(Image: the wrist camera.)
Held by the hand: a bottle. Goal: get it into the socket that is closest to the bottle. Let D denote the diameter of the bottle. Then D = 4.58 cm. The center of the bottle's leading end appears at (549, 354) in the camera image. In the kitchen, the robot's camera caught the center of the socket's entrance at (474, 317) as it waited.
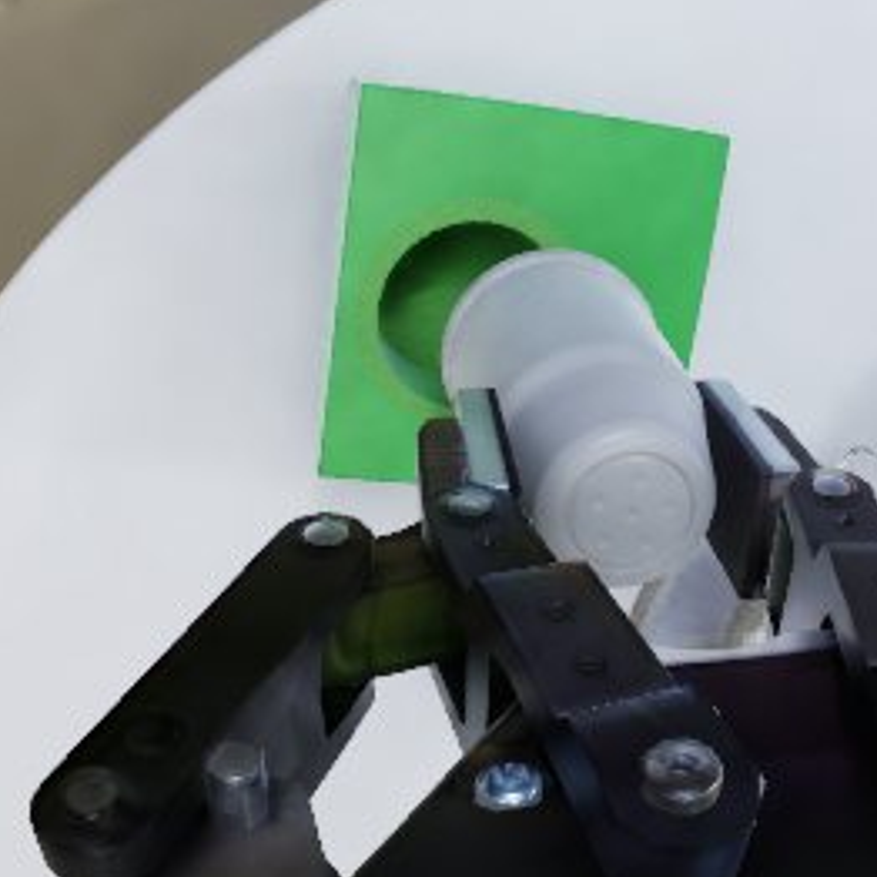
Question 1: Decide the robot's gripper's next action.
Swing the bottle's tail end 5° to the right, pivoting on its leading end. Move the bottle 10 mm to the left and 1 mm toward the bottom of the picture. Then guide it straight in.

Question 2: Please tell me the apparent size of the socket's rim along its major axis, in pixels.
194

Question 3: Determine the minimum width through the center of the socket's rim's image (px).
184

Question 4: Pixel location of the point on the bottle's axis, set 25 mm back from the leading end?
(571, 397)

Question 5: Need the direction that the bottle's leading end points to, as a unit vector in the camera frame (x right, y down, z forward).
[0.01, -0.33, 0.95]

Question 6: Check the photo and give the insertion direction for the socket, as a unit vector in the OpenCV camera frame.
[-0.07, -0.30, 0.95]

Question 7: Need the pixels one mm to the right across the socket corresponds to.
4.1

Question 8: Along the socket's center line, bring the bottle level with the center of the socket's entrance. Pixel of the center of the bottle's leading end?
(514, 313)
